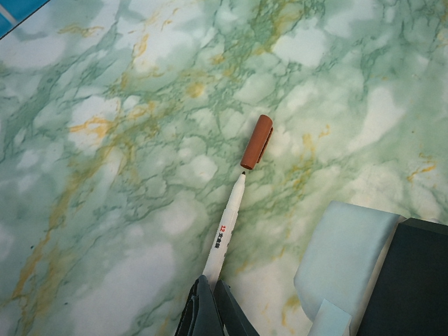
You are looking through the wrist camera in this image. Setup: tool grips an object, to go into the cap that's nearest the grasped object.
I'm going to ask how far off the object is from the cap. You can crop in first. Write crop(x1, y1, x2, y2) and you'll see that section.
crop(210, 130, 310, 230)
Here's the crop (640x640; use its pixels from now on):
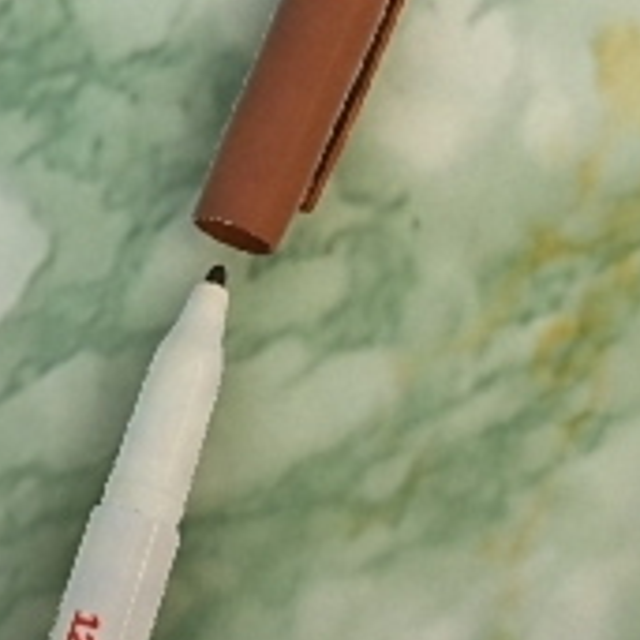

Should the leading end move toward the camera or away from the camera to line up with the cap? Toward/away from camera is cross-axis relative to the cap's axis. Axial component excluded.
Toward

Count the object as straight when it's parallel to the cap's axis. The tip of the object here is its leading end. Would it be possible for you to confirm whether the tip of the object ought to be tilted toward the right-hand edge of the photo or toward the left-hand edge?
It ought to be tilted toward the right-hand edge.

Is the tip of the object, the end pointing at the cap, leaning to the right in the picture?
No

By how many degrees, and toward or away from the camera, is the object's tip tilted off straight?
11 degrees, away from the camera.

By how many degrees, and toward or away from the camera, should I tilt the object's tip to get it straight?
11 degrees, toward the camera.
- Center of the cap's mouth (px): (232, 236)
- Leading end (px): (220, 264)
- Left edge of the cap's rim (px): (195, 220)
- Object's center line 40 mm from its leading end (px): (116, 586)
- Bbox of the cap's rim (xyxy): [196, 218, 270, 254]
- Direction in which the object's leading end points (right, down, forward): [0.32, -0.86, 0.39]
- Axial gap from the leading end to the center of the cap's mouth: 2.5 mm
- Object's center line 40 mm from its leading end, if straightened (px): (85, 581)
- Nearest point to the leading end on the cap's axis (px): (224, 255)
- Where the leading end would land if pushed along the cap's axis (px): (228, 246)
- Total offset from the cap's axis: 4.9 mm
